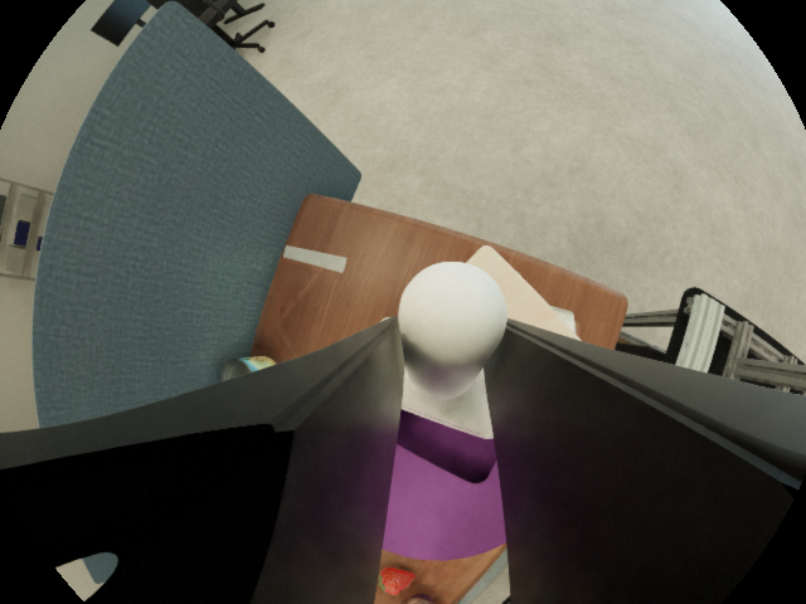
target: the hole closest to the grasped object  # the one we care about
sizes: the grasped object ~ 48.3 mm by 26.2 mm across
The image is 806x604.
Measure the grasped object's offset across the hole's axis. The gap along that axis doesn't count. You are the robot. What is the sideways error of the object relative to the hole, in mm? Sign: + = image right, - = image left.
+5.8 mm
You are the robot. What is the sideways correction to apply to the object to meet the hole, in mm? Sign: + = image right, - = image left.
-5.8 mm
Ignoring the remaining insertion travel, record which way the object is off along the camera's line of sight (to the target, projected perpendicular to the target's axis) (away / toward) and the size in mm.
Away, 8.1 mm
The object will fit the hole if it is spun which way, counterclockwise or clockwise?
clockwise
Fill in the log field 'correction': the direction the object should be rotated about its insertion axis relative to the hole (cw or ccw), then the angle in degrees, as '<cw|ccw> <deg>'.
cw 8
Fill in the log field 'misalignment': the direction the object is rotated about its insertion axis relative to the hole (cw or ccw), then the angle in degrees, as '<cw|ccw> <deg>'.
ccw 8
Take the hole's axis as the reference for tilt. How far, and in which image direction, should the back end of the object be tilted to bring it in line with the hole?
7° to the left
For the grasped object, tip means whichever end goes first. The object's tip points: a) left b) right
a
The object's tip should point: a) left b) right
b
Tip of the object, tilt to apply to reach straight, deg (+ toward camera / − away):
12°
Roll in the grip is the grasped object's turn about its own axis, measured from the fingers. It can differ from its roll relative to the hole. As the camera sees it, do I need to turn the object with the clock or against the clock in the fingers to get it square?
against
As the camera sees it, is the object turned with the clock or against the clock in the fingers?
with
